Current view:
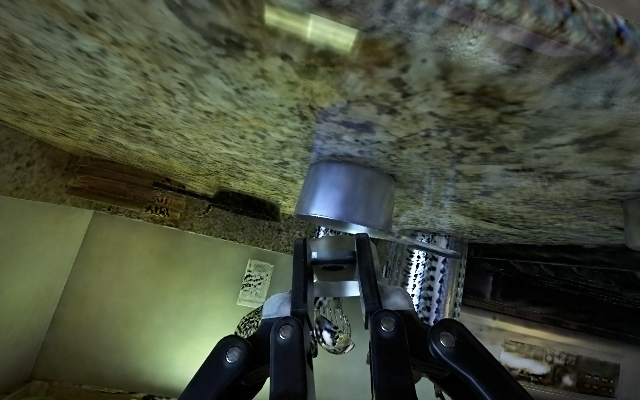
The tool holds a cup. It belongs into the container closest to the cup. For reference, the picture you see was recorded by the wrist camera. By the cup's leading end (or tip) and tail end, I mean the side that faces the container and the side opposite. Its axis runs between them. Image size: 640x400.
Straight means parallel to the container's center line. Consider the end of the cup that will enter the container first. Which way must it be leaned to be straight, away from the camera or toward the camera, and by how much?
Toward the camera, 18°

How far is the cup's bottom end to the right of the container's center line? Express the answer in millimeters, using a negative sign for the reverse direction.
+0.6

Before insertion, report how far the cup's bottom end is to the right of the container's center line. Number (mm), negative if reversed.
+0.6

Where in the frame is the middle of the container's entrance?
x=340, y=226

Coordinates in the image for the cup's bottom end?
x=336, y=247

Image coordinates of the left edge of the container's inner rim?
x=293, y=216

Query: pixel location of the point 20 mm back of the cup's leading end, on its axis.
x=338, y=271

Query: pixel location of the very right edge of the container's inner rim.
x=389, y=237

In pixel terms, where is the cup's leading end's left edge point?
x=299, y=248

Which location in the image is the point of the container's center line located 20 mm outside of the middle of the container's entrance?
x=335, y=249

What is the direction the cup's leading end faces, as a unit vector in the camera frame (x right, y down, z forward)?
[-0.02, -0.88, 0.48]

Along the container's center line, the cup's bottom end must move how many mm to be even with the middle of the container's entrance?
18.2 mm

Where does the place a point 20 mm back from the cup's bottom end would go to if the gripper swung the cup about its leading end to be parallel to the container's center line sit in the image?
x=331, y=271

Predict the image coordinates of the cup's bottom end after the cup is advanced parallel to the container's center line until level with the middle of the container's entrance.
x=341, y=226

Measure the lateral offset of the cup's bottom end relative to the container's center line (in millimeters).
1.2
